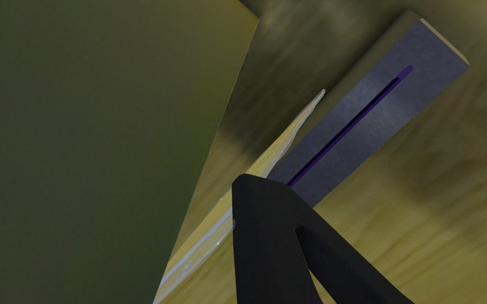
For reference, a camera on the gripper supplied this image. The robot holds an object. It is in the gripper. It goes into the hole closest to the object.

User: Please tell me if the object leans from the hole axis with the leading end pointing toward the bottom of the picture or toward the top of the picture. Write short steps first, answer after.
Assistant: Leading end at (268, 149)
50 mm back along its center line: (230, 198)
If it were straight, that would be at (220, 188)
The difference has a component of 8.6 px toward the bottom of the picture
At about 2.7 px/mm, that's 8.6 / 2.7 = 3.2 mm
Its back end leans asin(3.2 / 50) = 4° that way, so its leading end points toward the top of the picture
Answer: Up
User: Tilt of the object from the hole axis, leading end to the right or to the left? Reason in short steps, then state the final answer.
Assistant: Leading end at (268, 149)
50 mm back along its center line: (230, 198)
If it were straight, that would be at (220, 188)
The difference has a component of 9.6 px to the right
At about 2.69 px/mm, that's 9.6 / 2.69 = 3.6 mm
Its back end leans asin(3.6 / 50) = 4° that way, so its leading end points to the left
Answer: Left
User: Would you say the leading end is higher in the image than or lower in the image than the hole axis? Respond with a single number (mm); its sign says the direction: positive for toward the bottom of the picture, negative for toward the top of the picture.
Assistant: 4.3
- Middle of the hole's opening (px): (331, 143)
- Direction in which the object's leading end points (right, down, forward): [0.31, -0.34, 0.89]
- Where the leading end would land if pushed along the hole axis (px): (271, 146)
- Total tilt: 5°
